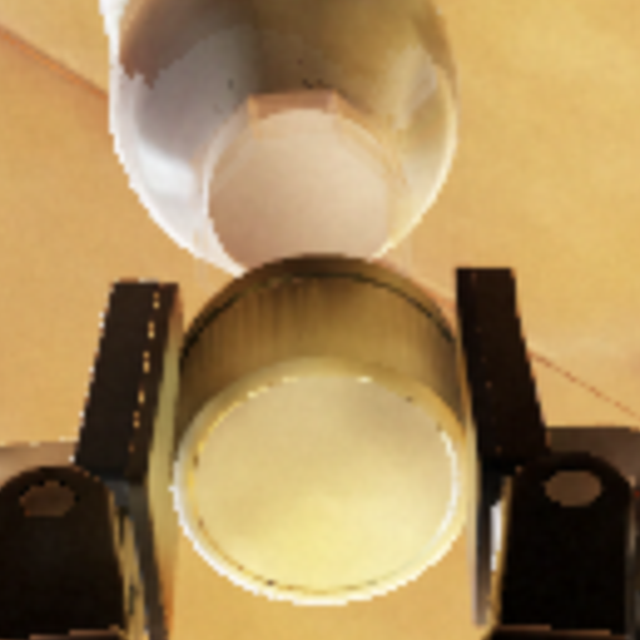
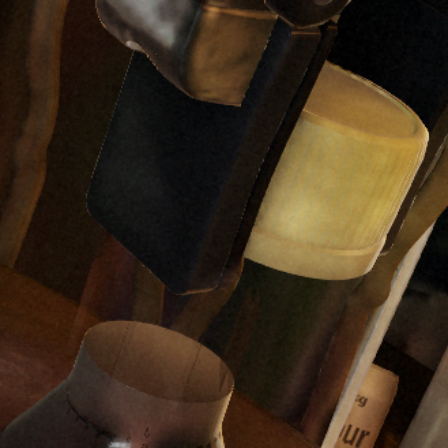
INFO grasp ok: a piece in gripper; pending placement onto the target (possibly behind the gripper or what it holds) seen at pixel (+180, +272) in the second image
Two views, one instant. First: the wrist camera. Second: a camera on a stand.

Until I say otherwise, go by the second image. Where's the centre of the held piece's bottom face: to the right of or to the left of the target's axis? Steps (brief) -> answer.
Leading end at (267, 215), target at (180, 272)
Gap along the axis ≈ 15.4 mm
Pushed straight on, it lands at (232, 308)
Its miss has a component of 61.9 px right
Scale that way ≈ 6.6 px/mm
Offset = 61.9 / 6.6 = 9.4 mm
So: right
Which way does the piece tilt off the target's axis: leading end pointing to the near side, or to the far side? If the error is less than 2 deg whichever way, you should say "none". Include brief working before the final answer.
If it were straight, the piece would be seen about 73° from end-on
It's seen about 68° from end-on
Its rear end leans 73 - 68 = 5° to the near side, so its leading end points to the far side
So: far side
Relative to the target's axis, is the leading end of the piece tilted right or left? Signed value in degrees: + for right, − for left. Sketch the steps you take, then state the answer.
Leading end at (267, 215)
20 mm back along its center line: (320, 86)
If it were straight, that would be at (317, 83)
The difference has a component of 3.3 px right
At about 7.39 px/mm, that's 3.3 / 7.39 = 0.4 mm
Its rear end leans asin(0.4 / 20) = 1° that way, so its leading end points left
So: -1
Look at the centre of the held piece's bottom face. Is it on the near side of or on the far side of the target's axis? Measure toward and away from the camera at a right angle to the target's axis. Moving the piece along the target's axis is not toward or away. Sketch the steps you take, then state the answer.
The second image: leading end at (267, 215), target at (180, 272)
The first image: leading end at (319, 383), target at (302, 239)
Let g be the gap along the axis, d the offset away from the second image's camera, and s the offset to the right in the second image
s ≈ 9.4 mm
In the second image it looks 11.8 mm out along the axis: 0.93 g + 0.36 d - 0.01 s = 11.8
In the first image it looks -0.6 mm across the axis (right is positive): 0.85 d + 0.53 s = -0.6
Solving: g = 15.3 mm, d = -6.6 mm
So: near side
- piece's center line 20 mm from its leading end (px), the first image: (323, 486)
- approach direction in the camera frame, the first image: [-0.06, -0.29, 0.96]
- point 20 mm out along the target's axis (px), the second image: (222, 152)
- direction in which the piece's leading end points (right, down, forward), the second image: [-0.35, 0.81, 0.46]
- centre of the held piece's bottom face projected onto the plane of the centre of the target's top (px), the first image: (310, 324)
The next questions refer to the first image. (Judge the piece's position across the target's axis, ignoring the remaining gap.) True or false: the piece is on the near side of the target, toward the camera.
False
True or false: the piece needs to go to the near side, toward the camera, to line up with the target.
True
